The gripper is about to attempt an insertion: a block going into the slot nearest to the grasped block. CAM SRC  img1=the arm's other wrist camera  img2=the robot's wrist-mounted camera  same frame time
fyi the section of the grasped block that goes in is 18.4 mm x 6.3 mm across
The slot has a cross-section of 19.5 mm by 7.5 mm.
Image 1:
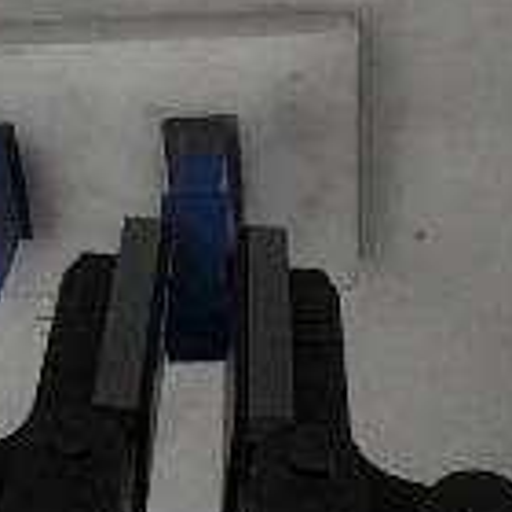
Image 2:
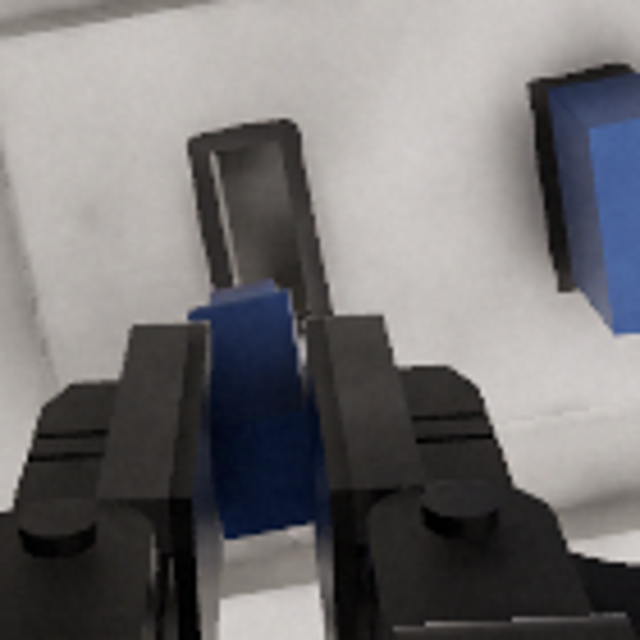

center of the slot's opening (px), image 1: (204, 179)
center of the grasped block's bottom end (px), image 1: (207, 201)
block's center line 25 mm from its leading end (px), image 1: (197, 328)
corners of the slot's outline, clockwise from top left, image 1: (177, 129), (225, 128), (231, 227), (185, 228)
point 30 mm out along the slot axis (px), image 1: (196, 304)
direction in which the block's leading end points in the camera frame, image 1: [0.07, -0.53, 0.84]
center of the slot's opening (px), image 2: (260, 236)
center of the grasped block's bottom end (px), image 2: (260, 376)
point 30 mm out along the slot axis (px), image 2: (262, 343)
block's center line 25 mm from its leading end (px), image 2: (264, 468)
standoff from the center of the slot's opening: 1.7 cm
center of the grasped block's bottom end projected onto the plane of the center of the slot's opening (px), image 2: (259, 312)
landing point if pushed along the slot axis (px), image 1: (211, 135)
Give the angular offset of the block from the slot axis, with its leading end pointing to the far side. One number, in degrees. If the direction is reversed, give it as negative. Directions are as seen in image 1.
-5
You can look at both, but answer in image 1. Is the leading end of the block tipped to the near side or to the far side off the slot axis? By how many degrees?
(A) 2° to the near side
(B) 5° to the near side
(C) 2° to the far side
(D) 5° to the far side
B
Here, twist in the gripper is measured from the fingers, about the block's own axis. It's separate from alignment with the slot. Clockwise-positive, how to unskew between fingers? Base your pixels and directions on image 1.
+9°
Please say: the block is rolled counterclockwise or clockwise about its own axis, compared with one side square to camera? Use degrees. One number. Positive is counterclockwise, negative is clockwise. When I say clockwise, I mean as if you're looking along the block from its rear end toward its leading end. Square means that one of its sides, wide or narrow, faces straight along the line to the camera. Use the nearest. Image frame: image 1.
+9
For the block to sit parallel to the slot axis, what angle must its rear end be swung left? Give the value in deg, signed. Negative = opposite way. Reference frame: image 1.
-1
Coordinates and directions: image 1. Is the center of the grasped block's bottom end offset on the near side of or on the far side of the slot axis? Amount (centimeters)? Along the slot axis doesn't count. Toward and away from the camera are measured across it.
near side, 0.8 cm
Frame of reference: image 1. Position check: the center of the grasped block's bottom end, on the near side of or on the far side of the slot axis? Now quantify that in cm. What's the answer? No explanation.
near side, 0.8 cm
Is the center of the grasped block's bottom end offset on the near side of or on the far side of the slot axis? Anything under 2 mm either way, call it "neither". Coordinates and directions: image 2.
far side
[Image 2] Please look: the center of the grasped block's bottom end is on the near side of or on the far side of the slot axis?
far side
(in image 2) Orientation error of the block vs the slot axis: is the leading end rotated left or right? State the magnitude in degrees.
0°
